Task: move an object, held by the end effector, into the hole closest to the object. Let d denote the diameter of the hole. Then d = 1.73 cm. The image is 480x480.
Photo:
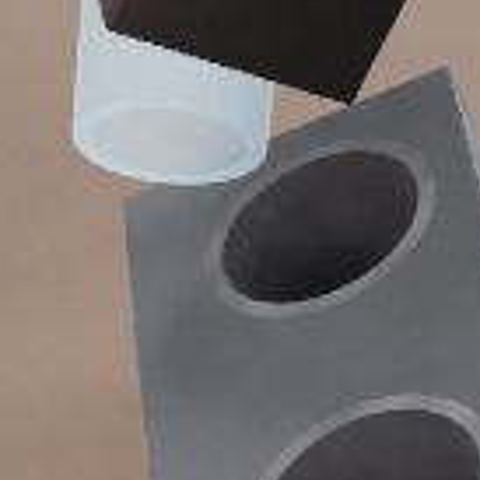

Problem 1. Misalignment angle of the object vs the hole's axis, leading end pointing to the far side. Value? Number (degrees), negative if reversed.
-5
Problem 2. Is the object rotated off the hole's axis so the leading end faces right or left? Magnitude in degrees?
32° left
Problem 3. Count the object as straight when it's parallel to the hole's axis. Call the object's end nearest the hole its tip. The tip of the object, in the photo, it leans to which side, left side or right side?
left
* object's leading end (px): (169, 141)
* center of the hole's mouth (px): (319, 225)
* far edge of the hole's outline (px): (287, 172)
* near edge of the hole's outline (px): (353, 282)
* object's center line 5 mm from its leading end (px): (175, 83)
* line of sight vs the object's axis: 65°
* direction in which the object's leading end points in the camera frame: [-0.09, 0.90, 0.43]
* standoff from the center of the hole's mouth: 13.7 mm
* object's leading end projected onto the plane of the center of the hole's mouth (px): (239, 261)
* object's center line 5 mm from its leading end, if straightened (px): (142, 95)
